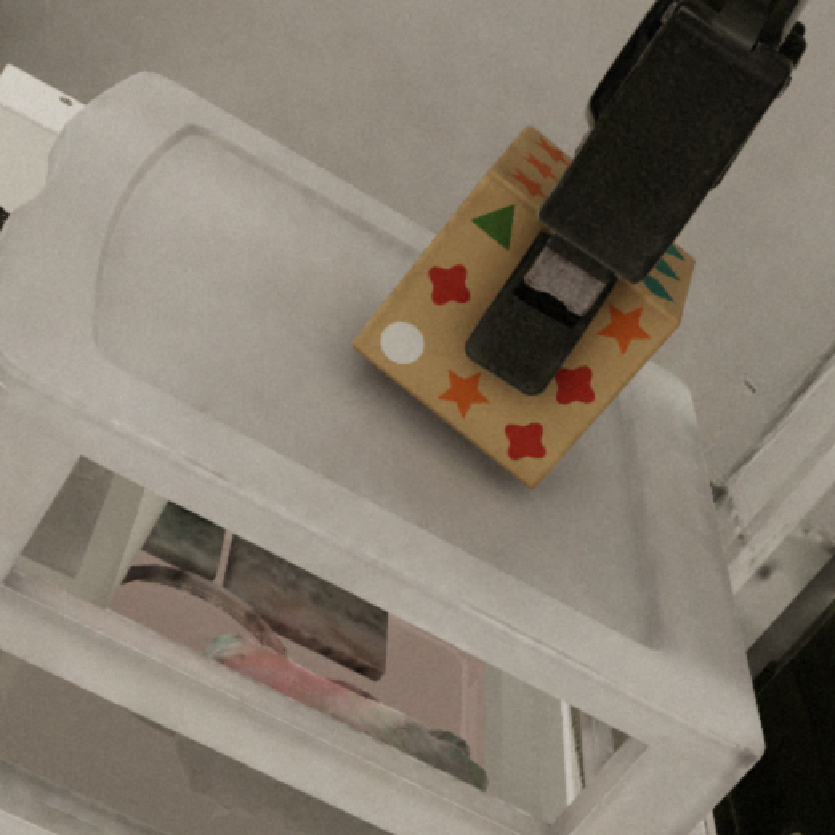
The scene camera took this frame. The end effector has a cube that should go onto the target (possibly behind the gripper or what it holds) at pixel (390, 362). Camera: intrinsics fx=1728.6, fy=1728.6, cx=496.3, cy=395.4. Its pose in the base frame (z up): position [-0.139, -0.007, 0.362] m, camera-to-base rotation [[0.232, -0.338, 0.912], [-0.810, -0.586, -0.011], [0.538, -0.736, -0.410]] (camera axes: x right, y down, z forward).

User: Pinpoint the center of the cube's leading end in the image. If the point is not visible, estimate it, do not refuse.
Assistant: [462, 382]

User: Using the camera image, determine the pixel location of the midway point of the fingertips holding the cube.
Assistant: [509, 347]

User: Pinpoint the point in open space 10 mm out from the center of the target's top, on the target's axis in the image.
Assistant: [410, 333]

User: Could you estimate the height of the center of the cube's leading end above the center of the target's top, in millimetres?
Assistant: 3.8 mm

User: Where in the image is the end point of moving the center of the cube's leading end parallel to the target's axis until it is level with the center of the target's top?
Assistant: [454, 393]

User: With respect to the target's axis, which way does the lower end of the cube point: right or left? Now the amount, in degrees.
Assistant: left, 4°

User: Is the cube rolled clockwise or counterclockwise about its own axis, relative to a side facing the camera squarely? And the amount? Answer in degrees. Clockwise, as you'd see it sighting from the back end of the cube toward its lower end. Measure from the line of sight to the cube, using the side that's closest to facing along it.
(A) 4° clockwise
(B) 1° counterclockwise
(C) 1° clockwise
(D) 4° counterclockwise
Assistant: D

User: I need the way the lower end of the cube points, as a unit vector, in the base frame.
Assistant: [-0.05, 0.07, -1.00]

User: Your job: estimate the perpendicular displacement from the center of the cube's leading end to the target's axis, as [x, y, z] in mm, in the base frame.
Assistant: [-7.9, 17.9, 0.0]

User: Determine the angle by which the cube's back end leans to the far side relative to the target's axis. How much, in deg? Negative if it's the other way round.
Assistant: 3

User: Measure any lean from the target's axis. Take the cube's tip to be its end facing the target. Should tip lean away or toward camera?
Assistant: away

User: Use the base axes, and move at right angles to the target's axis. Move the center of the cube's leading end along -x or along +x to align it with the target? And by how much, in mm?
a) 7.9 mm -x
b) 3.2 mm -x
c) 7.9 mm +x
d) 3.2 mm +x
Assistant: a

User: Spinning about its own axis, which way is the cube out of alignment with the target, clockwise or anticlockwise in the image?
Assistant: It's out clockwise.

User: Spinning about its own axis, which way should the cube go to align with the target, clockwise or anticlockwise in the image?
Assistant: It should go anticlockwise.

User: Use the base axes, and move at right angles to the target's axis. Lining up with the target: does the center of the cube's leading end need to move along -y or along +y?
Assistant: +y

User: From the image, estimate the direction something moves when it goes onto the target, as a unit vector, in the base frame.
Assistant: [0.00, 0.00, -1.00]

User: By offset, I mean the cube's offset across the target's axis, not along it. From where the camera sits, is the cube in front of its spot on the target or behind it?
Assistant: behind
